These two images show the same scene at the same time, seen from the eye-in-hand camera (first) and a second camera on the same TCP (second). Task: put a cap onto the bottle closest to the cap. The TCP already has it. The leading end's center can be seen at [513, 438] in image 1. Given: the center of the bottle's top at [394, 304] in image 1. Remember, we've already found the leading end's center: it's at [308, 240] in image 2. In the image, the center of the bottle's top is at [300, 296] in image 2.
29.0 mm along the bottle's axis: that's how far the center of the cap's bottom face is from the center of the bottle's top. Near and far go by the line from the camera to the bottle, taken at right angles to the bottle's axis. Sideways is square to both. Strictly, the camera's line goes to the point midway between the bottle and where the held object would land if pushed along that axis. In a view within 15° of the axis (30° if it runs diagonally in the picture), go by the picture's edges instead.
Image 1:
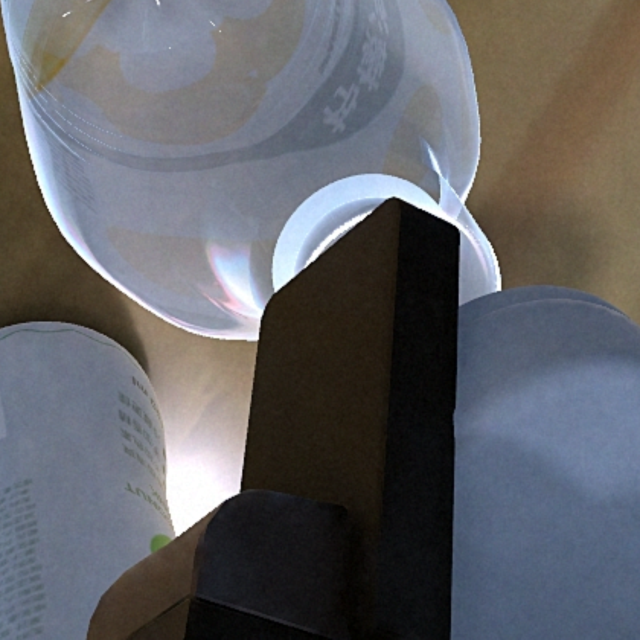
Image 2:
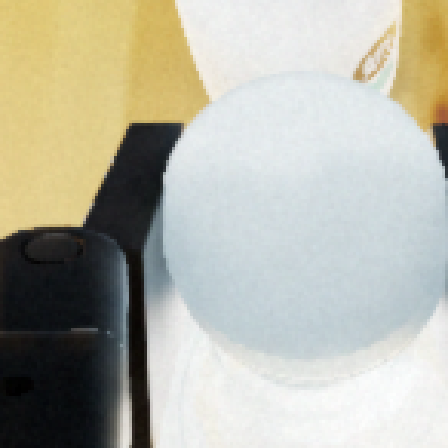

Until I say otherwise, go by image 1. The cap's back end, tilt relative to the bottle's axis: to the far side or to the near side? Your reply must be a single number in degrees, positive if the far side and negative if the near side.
-0.8
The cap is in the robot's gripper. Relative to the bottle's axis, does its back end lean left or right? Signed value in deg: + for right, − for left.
0.6
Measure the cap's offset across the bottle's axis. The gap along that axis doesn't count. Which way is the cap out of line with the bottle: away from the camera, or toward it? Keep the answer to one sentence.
It is out of line away from the camera.
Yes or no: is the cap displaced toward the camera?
No
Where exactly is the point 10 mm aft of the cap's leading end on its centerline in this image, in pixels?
[558, 495]
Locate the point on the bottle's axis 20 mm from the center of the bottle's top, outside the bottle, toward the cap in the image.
[456, 389]
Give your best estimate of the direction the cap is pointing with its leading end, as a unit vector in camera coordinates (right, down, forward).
[-0.33, -0.29, 0.90]
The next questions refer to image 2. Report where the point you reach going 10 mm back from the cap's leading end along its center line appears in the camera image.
[304, 217]
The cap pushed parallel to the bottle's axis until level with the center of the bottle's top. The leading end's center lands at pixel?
[317, 290]
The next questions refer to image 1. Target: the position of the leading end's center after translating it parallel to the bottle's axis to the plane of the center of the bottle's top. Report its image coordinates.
[415, 306]
